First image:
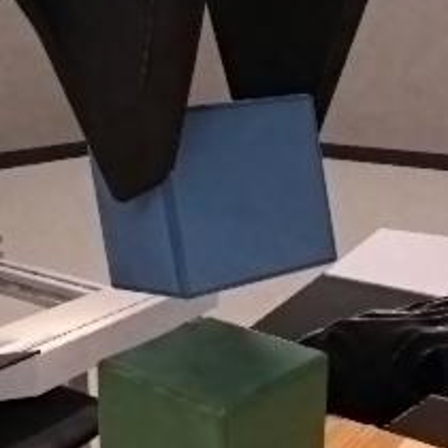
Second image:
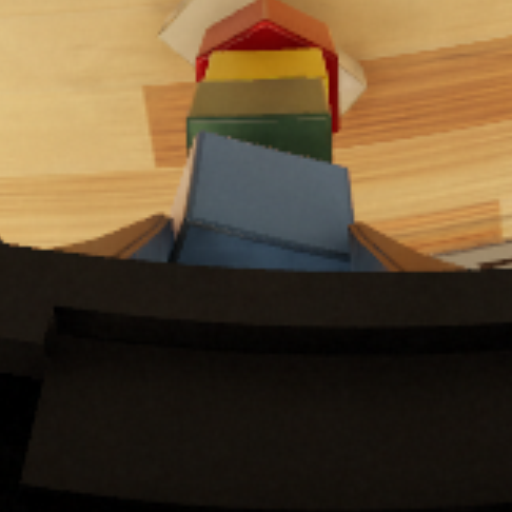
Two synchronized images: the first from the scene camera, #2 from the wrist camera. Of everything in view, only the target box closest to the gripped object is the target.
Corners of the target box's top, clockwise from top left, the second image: (184,117), (331,114), (334,240), (191,243)
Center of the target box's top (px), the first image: (215,355)
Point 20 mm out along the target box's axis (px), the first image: (215,243)
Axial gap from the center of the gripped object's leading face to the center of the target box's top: 13.7 mm
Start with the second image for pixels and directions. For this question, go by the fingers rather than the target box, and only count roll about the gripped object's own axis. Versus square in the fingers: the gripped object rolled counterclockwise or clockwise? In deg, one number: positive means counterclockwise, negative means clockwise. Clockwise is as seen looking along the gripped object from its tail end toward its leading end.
-15
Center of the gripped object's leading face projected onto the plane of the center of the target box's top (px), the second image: (252,183)
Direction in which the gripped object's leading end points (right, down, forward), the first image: [0.16, 0.99, 0.05]
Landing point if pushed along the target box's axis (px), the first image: (219,352)
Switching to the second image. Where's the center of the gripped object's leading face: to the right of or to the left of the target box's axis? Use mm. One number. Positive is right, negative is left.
-1.6
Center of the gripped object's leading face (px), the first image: (220,276)
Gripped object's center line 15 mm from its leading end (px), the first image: (205,189)
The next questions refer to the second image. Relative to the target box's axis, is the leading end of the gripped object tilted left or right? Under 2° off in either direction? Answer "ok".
ok
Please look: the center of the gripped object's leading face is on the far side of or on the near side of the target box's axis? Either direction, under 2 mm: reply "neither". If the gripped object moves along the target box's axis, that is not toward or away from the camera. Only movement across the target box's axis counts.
neither
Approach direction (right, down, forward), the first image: [-0.01, 0.97, 0.22]
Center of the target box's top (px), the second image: (260,181)
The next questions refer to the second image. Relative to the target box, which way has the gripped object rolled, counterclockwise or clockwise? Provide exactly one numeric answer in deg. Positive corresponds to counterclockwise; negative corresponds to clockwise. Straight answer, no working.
-19
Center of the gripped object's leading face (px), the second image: (251,209)
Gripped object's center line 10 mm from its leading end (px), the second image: (249,241)
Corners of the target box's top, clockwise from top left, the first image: (95,359), (210,313), (331,352), (222,412)
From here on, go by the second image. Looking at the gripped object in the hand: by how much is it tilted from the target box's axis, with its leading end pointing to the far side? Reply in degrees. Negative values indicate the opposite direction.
-14
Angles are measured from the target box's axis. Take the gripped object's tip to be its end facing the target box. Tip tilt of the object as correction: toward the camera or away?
As correction, the tip should be tilted 14° away from the camera.
